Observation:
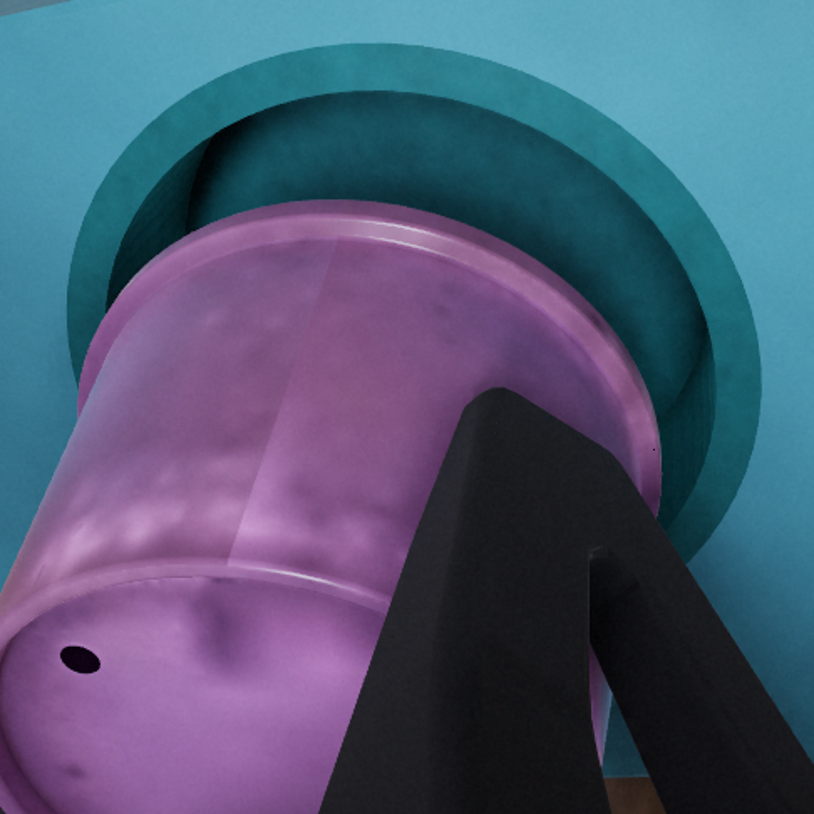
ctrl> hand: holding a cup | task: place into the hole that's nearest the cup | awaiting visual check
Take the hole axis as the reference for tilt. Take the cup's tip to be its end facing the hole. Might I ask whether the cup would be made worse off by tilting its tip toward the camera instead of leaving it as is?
Yes

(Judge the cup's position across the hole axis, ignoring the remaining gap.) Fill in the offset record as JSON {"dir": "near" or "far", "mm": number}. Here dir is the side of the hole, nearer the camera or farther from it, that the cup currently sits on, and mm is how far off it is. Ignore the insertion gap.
{"dir": "far", "mm": 5.5}

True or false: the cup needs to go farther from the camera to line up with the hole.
False

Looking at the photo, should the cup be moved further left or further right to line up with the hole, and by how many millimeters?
Further right, 0.6 mm

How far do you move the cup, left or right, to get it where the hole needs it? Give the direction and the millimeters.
0.6 mm right

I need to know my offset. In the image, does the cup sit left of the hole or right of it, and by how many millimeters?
Left of it, 0.6 mm

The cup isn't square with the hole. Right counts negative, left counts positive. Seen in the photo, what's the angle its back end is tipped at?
-3°

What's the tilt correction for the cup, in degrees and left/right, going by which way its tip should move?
3° right
